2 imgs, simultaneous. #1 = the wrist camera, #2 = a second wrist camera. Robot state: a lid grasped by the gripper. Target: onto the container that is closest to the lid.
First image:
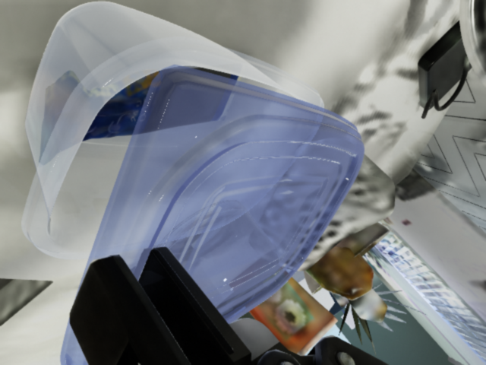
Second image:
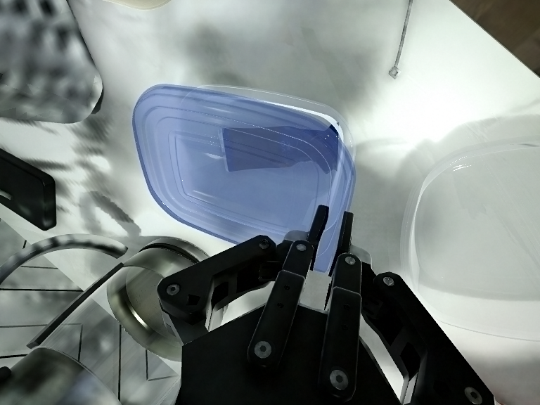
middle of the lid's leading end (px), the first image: [255, 232]
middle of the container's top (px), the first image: [211, 173]
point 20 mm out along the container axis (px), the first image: [233, 202]
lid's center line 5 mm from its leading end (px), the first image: [263, 239]
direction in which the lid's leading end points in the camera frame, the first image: [-0.70, -0.53, 0.48]
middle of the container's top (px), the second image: [253, 166]
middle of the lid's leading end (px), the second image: [233, 181]
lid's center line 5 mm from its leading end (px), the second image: [230, 184]
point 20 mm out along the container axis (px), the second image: [242, 173]
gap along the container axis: 38.4 mm
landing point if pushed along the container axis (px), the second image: [254, 166]
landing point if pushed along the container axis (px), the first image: [209, 173]

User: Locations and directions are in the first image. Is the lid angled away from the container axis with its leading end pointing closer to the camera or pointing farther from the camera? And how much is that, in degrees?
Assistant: farther, 6 degrees

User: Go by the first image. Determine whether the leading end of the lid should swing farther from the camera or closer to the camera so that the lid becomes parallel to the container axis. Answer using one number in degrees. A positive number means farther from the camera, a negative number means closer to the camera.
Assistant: -6

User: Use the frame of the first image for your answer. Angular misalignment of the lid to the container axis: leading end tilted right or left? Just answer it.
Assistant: left

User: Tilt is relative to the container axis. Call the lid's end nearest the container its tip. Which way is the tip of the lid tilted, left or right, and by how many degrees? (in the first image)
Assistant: Left, 12 degrees

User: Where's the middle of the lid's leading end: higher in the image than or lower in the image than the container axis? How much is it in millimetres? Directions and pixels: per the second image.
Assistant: lower, 0.2 mm
